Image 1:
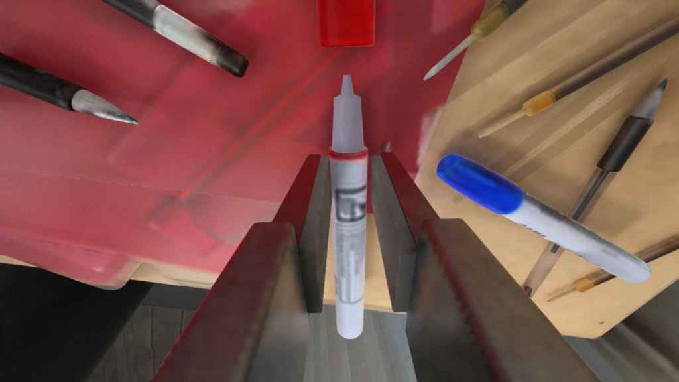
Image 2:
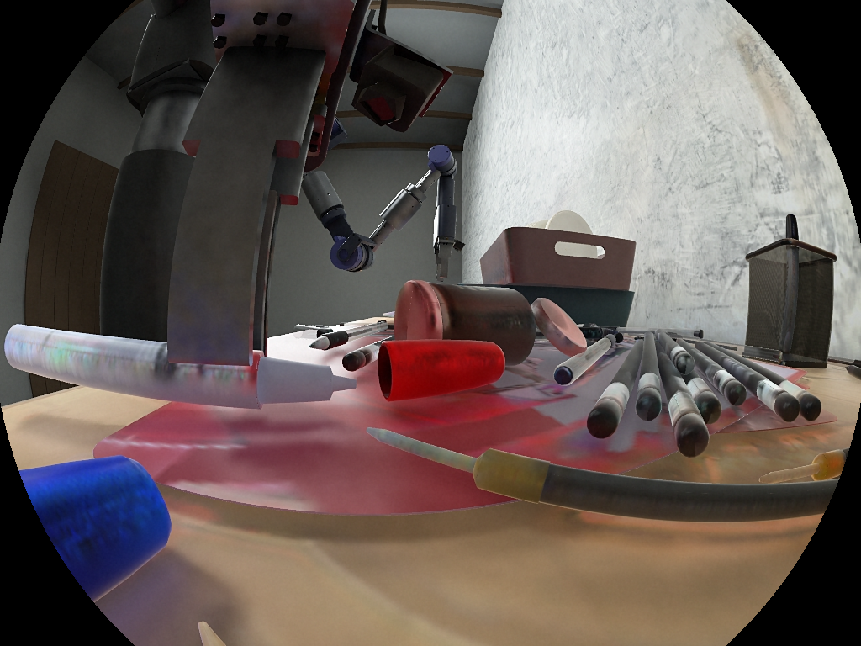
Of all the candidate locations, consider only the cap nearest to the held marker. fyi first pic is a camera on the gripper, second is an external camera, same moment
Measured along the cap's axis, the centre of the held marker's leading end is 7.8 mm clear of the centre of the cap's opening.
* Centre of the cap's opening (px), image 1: [346, 47]
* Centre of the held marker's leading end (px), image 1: [347, 74]
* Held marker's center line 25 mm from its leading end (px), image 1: [347, 150]
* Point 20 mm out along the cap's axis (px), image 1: [348, 115]
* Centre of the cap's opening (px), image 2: [384, 371]
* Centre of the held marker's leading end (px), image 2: [355, 383]
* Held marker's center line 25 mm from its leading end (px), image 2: [259, 379]
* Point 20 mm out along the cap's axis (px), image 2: [307, 375]
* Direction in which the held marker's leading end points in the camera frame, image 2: [0.92, 0.07, 0.38]
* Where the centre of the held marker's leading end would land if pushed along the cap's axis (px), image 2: [384, 381]
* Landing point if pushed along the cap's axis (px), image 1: [346, 47]

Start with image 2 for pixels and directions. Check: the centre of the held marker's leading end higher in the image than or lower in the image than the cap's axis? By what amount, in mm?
2.8 mm lower

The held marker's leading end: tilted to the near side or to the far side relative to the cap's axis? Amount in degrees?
1° to the near side

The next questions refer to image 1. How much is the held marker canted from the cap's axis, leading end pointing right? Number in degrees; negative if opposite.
1
